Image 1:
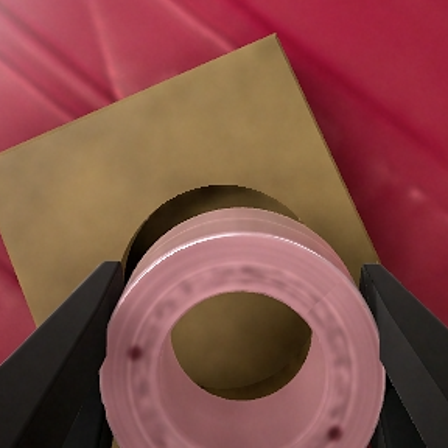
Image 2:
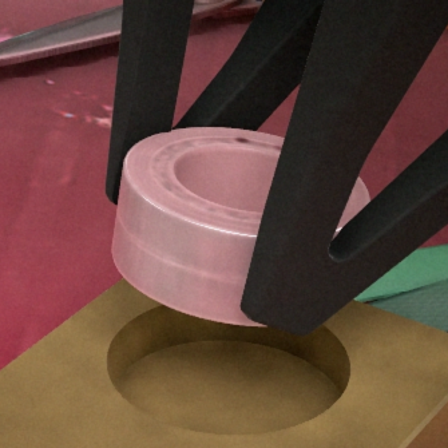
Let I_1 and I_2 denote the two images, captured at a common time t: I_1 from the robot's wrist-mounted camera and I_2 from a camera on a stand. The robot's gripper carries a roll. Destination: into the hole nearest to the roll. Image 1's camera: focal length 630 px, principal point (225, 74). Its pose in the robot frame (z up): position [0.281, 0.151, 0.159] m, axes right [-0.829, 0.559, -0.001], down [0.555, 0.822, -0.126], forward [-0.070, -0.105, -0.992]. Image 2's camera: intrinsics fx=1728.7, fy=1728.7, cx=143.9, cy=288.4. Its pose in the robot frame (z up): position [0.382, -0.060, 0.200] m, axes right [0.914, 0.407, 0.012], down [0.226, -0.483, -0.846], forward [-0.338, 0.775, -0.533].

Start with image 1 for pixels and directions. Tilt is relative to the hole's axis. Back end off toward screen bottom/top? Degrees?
Toward screen bottom, 8°
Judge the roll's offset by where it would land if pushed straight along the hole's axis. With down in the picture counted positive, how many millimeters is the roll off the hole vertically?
2.1 mm
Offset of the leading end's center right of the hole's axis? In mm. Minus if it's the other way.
3.2
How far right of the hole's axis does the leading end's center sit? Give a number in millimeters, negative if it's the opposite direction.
3.2
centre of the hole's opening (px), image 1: (222, 293)
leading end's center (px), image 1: (241, 328)
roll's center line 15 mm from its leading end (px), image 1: (241, 370)
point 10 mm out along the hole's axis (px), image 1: (222, 305)
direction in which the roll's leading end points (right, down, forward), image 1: [0.02, -0.01, 1.00]
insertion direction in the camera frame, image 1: [0.00, 0.13, 0.99]
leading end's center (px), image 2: (231, 265)
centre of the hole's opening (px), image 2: (228, 361)
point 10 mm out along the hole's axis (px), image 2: (230, 313)
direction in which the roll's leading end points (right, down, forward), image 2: [-0.13, 0.87, 0.48]
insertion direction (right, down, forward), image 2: [-0.01, 0.85, 0.53]
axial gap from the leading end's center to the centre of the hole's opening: 17.3 mm
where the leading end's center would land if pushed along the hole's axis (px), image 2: (227, 349)
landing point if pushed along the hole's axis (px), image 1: (239, 304)
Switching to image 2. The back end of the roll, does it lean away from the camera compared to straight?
Yes
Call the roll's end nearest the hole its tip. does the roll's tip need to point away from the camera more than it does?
yes
